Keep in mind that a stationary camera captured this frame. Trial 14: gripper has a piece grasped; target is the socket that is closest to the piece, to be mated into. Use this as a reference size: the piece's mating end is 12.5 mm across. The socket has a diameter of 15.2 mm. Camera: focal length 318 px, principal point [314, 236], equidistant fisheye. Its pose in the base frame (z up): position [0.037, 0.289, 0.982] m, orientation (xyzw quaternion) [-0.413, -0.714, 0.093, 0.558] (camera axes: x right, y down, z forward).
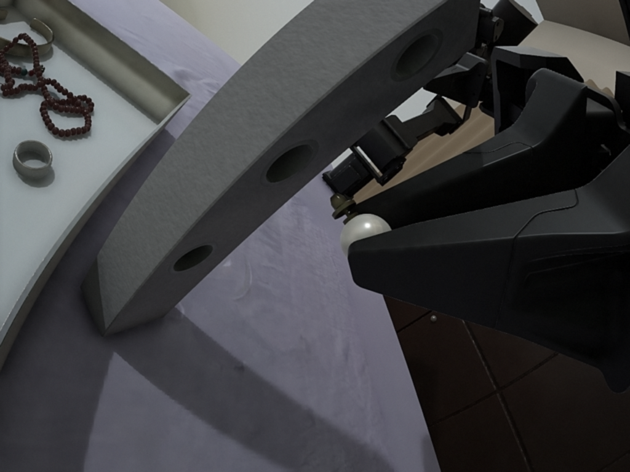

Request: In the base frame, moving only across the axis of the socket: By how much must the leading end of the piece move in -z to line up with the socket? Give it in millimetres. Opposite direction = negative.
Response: 4.6
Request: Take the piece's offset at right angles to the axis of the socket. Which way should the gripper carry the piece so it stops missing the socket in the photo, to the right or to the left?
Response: It should carry it to the left.
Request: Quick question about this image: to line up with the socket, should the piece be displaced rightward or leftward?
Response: It should be displaced leftward.
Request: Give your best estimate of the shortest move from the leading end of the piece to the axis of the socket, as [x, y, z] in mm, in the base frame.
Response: [-0.9, 0.6, -4.6]
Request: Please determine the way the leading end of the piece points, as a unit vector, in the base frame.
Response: [-0.54, -0.84, 0.00]
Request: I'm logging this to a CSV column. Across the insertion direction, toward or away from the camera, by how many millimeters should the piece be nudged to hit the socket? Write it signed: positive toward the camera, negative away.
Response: -2.3
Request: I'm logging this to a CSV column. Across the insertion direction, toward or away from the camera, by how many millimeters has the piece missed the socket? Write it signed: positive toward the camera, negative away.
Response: 2.3
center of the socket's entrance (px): [290, 164]
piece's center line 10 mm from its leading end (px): [357, 227]
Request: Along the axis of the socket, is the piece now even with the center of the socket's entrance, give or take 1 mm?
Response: no
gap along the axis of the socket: 14.8 mm
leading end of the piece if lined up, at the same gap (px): [321, 206]
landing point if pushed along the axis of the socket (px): [300, 152]
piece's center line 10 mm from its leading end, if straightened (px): [357, 227]
